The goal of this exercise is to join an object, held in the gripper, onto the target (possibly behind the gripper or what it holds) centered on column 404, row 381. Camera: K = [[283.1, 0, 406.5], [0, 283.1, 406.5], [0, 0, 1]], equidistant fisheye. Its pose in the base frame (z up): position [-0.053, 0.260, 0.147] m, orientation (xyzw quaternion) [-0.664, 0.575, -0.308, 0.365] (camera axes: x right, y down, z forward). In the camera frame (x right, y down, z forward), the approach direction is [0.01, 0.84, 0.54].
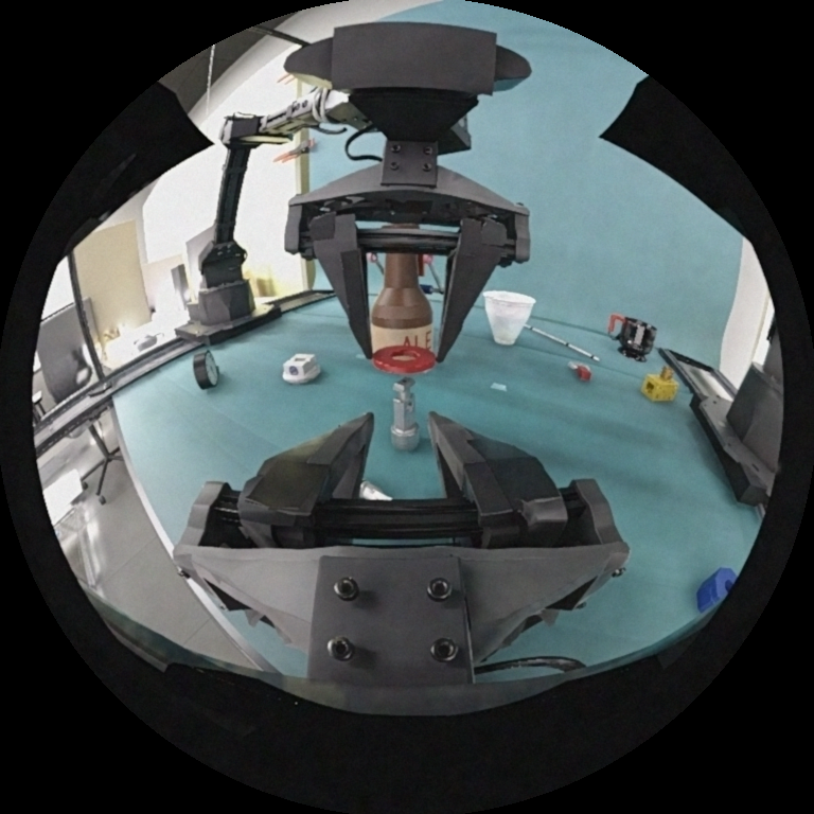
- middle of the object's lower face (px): [404, 361]
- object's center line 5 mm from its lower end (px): [404, 354]
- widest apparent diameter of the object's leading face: 63 px
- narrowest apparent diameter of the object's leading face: 23 px
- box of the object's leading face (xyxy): [372, 350, 435, 374]
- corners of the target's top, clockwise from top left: [394, 383], [405, 376], [414, 378], [403, 386]
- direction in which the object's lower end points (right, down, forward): [-0.02, 0.86, 0.51]
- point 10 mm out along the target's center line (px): [404, 368]
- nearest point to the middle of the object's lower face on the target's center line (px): [404, 364]
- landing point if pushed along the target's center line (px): [404, 377]
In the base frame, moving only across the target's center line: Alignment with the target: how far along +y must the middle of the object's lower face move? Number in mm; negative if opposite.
-0.8
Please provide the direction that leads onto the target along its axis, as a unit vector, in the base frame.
[0.00, 0.00, -1.00]
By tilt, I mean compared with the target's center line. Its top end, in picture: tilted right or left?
right
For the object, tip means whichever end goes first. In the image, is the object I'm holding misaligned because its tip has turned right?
No
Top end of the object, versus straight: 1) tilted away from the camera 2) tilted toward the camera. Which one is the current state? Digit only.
1
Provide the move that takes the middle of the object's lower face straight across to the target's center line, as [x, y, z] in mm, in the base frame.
[-5.8, -0.8, 0.0]
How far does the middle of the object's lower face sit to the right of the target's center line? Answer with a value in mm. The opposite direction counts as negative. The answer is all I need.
+0.2
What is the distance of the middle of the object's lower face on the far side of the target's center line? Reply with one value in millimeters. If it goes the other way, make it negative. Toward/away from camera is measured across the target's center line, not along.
+5.9
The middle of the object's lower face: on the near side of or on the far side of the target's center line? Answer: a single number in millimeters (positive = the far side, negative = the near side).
+5.9
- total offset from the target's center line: 5.9 mm
